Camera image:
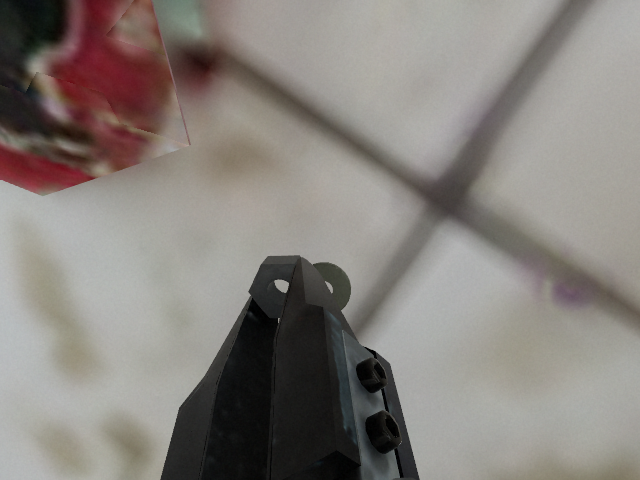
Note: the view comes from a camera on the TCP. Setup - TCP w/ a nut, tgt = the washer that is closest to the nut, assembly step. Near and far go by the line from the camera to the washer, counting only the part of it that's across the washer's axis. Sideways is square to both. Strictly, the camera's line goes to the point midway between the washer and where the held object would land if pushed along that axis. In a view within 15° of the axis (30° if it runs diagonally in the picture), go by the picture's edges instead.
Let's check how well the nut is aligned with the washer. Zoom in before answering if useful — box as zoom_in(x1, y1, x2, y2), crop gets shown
zoom_in(190, 200, 360, 370)
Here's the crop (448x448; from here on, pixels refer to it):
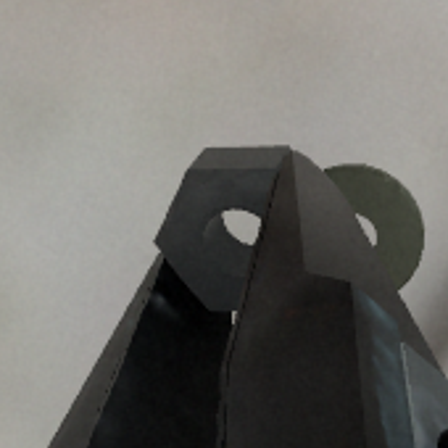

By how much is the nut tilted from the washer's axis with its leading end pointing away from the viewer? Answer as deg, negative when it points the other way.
-9.0

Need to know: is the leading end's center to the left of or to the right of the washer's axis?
Left

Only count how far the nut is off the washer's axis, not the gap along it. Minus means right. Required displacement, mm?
-10 mm
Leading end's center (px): [256, 212]
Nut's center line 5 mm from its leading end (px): [244, 232]
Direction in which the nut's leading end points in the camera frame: [0.16, -0.30, 0.94]
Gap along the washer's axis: 10 mm
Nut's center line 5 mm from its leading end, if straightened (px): [246, 225]
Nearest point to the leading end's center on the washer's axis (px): [341, 262]
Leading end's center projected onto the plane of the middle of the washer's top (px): [273, 191]
